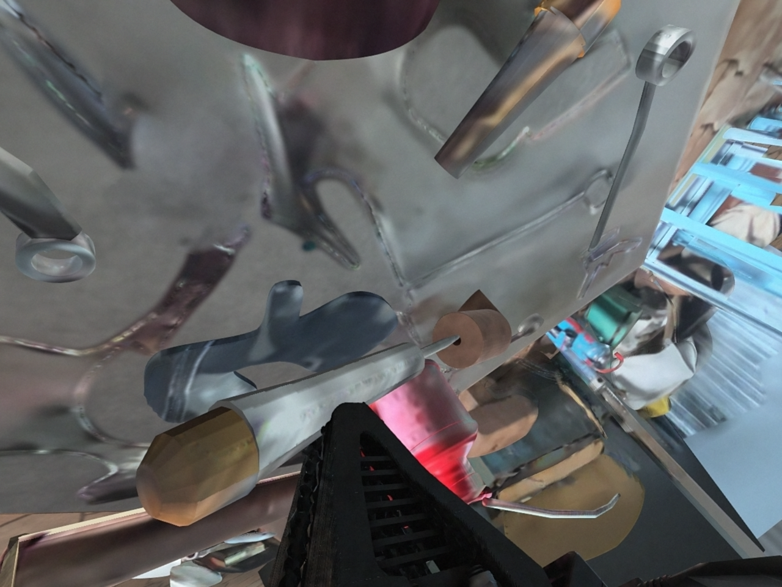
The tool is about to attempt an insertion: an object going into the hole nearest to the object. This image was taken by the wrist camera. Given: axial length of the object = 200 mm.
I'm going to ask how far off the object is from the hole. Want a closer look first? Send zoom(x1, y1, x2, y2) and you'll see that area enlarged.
zoom(420, 300, 520, 400)
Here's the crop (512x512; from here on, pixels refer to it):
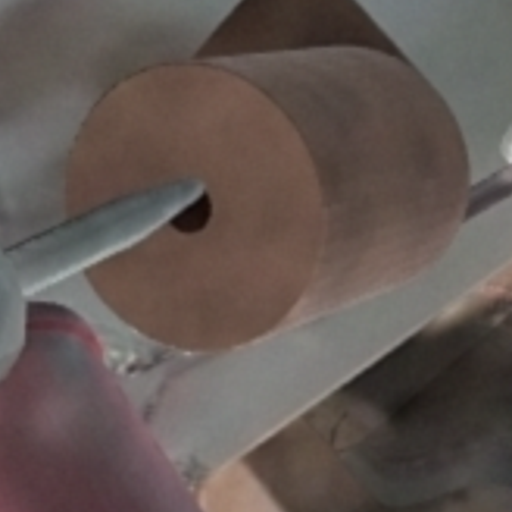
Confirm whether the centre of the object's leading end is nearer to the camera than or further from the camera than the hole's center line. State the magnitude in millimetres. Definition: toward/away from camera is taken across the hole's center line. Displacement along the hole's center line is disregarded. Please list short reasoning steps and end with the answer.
Leading end at (194,186), hole at (187,207)
Gap along the axis ≈ 1.9 mm
Pushed straight in, it lands at (200,185)
Its miss has a component of 18.3 px nearer to the camera
Scale that way ≈ 6.38 px/mm
Offset = 18.3 / 6.38 = 2.9 mm
Answer: 2.9 mm nearer
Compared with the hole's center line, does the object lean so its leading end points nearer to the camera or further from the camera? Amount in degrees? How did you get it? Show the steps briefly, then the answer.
Leading end at (194,186)
50 mm back along its center line: (36,262)
If it were straight, that would be at (2,228)
The difference has a component of 24.6 px nearer to the camera
At about 7.18 px/mm, that's 24.6 / 7.18 = 3.4 mm
Its back end leans asin(3.4 / 50) = 4° that way, so its leading end points further from the camera
Answer: 4 degrees further
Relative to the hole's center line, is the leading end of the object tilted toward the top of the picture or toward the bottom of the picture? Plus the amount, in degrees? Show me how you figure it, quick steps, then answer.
Leading end at (194,186)
50 mm back along its center line: (36,262)
If it were straight, that would be at (2,228)
The difference has a component of 40.2 px toward the bottom of the picture
At about 8.71 px/mm, that's 40.2 / 8.71 = 4.6 mm
Its back end leans asin(4.6 / 50) = 5° that way, so its leading end points toward the top of the picture
Answer: 5 degrees up
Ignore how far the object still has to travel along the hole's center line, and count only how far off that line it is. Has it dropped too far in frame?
No
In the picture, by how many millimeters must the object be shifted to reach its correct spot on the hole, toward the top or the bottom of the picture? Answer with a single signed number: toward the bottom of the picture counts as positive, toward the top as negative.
+2.5 mm
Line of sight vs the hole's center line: 28 degrees
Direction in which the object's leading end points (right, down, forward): [0.53, -0.07, 0.85]
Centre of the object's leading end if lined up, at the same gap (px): (181,208)
